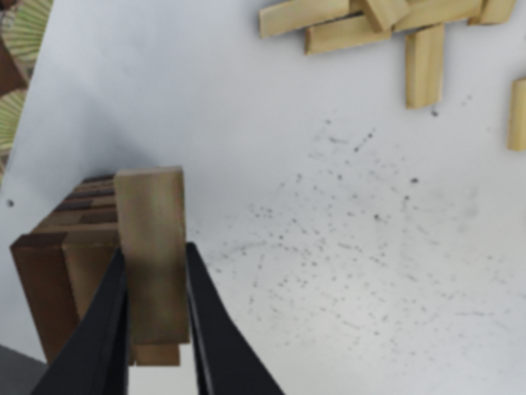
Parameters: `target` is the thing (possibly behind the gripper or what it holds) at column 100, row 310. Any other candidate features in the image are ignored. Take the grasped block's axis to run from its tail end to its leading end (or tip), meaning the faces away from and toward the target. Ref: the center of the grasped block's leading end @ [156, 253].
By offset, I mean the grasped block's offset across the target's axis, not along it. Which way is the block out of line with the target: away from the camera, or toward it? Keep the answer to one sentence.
It is out of line toward the camera.
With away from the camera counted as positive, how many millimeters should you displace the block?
38.3 mm
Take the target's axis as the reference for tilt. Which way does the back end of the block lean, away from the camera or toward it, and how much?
Toward the camera, 4 degrees.
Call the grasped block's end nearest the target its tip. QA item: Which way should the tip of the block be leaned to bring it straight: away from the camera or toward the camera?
The tip should be leaned 4° toward the camera.
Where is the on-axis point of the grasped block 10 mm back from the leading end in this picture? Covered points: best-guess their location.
[156, 265]
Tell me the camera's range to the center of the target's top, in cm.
14.3 cm
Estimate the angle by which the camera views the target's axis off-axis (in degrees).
42
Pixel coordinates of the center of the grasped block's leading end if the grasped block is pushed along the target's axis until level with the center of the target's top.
[156, 246]
